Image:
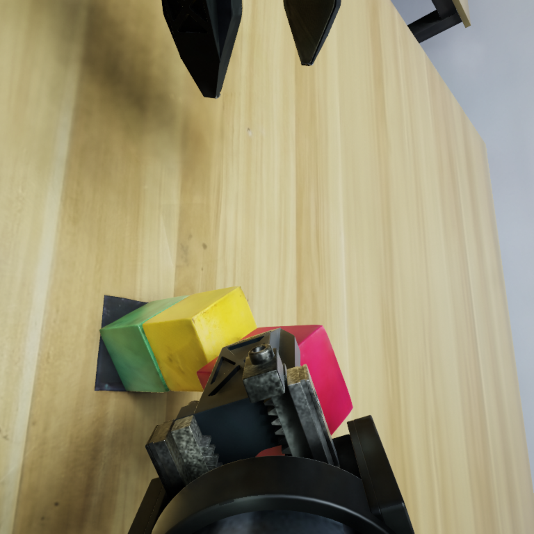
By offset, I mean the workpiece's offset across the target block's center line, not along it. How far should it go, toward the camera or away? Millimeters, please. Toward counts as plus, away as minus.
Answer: -5.6 mm

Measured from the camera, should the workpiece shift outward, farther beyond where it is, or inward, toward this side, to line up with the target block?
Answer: Outward

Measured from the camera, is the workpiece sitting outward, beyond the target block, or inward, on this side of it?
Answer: Inward

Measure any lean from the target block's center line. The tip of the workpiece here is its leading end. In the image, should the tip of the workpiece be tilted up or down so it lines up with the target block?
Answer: down

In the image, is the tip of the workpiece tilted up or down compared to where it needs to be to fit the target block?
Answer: up

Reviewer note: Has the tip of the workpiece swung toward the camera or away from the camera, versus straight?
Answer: The tip has swung 5° away from the camera.

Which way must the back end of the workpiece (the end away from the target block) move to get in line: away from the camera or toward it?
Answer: Away from the camera

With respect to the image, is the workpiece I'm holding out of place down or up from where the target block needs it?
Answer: down

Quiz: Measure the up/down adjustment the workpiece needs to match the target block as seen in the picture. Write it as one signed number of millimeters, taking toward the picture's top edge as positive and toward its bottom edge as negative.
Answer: +22.9 mm
